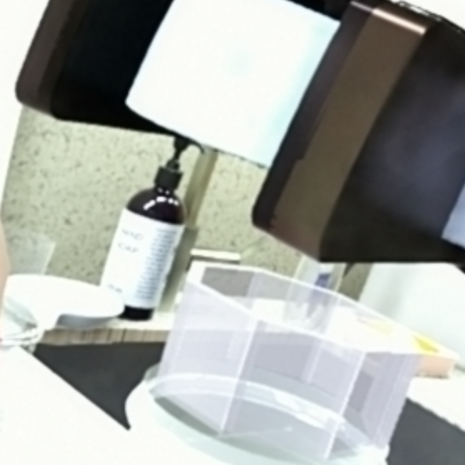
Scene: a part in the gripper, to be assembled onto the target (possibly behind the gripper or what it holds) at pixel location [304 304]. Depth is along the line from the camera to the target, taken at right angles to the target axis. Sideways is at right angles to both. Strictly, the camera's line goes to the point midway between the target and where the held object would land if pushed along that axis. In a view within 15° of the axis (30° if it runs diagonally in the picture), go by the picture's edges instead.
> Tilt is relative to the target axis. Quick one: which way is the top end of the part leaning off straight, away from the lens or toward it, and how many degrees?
Toward the lens, 2°

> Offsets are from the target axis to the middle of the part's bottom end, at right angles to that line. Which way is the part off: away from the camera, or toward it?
away

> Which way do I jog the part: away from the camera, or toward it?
toward

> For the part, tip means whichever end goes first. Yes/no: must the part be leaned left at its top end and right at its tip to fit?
yes

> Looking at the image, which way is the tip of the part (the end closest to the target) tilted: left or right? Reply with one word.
left

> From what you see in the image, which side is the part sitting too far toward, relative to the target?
The left
